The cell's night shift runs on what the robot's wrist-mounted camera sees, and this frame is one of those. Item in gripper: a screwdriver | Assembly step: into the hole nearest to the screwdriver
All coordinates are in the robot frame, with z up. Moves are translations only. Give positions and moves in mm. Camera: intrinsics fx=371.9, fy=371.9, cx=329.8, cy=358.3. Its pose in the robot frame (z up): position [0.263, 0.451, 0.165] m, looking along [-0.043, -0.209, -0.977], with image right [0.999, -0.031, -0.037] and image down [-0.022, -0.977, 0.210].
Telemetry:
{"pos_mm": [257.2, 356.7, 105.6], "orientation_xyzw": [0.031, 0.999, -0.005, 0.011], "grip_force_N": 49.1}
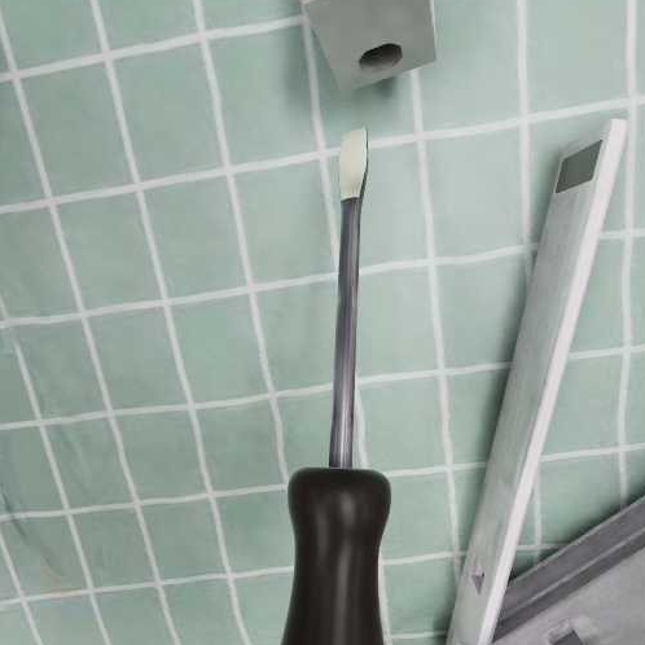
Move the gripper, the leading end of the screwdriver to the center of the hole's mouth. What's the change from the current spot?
[8.3, 20.8, -3.5]
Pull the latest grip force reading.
49.1 N
